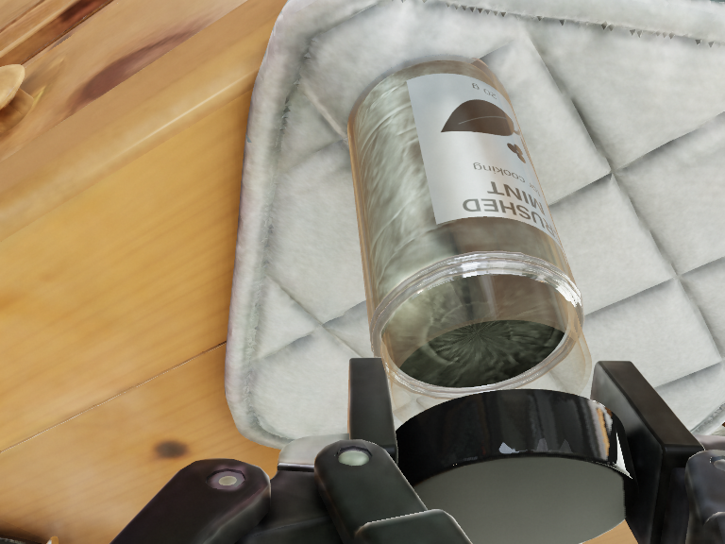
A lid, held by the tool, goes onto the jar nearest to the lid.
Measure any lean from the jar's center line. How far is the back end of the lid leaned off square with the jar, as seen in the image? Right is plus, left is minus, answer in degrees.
-4°
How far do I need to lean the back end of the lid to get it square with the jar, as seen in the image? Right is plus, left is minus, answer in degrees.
4°
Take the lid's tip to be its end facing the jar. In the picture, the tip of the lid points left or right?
right
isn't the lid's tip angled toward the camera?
yes
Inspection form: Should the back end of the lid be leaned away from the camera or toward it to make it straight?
The back end should be leaned 3° toward the camera.
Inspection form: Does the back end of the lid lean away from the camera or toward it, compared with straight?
The back end leans 3° away from the camera.
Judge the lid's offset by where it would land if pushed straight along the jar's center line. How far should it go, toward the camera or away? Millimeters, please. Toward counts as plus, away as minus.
+5.5 mm
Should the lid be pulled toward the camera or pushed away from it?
pulled
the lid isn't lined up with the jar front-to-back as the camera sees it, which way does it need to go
forward, toward the camera
